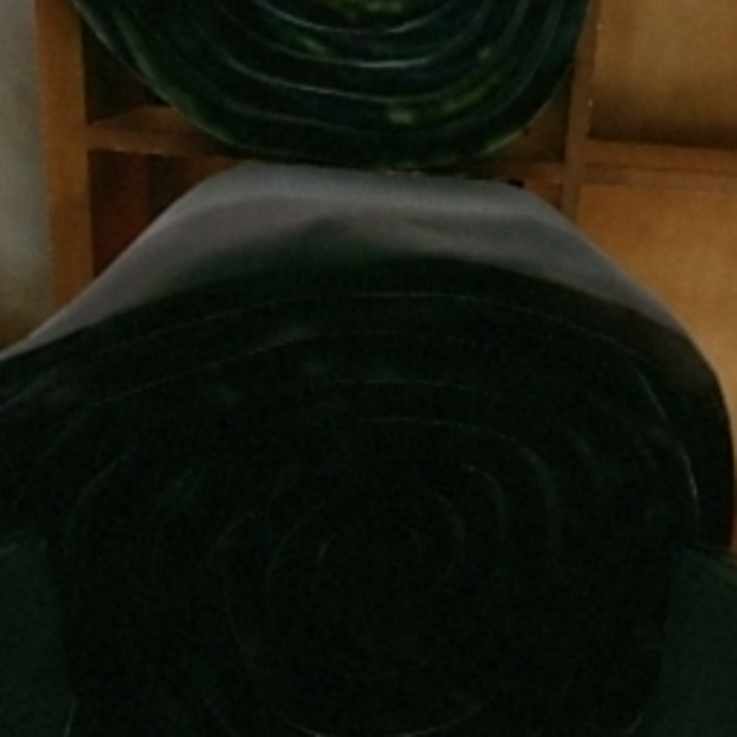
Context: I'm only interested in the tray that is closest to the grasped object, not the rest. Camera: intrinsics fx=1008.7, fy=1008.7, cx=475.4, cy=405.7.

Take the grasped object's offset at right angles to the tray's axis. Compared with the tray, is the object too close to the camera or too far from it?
Too close

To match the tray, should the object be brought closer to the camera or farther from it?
Farther

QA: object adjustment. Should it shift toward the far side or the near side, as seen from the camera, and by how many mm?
Far side, 1.8 mm

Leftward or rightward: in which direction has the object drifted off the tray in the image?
Rightward

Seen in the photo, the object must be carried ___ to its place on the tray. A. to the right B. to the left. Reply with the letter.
B
